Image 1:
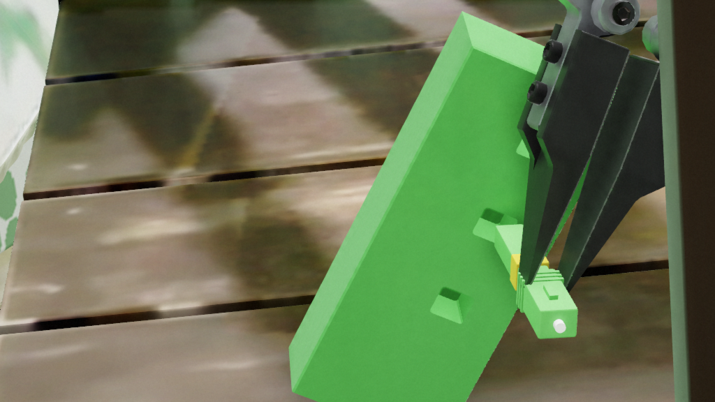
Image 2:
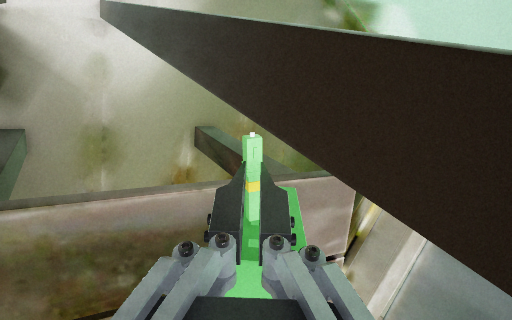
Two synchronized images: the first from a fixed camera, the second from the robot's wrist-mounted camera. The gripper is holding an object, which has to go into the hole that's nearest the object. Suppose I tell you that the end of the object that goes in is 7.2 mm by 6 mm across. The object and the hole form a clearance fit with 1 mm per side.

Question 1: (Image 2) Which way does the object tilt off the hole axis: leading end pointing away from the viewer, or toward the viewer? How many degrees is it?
away, 4°
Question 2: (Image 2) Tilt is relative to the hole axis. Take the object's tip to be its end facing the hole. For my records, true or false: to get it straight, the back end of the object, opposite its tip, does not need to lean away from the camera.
False
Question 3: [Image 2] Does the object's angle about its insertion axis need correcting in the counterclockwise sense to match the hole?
No.
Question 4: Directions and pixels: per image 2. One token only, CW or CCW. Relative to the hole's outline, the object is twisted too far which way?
CCW
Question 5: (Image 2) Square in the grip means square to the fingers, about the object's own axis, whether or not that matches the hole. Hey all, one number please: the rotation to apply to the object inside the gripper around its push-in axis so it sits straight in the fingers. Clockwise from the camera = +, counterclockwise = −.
22°
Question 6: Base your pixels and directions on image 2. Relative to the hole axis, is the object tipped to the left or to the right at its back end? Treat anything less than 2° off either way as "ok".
left
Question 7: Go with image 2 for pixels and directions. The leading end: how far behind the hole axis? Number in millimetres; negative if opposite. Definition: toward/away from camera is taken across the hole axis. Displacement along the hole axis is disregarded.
0
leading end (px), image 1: (508, 235)
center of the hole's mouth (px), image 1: (495, 226)
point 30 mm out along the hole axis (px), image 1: (510, 282)
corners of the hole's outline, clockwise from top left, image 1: (485, 206), (519, 220), (504, 246), (471, 233)
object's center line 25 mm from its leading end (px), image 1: (532, 277)
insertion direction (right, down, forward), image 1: [-0.06, -0.43, 0.90]
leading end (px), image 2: (253, 218)
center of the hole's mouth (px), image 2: (258, 222)
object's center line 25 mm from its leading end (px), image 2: (252, 179)
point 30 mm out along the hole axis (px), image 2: (262, 174)
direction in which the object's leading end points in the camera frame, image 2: [0.01, 0.93, 0.35]
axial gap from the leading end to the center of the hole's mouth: 2 mm
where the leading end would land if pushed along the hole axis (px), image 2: (253, 222)
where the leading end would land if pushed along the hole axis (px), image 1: (507, 230)
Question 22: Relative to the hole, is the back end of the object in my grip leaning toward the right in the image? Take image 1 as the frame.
Yes
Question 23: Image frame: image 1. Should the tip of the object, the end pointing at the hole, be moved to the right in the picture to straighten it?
Yes
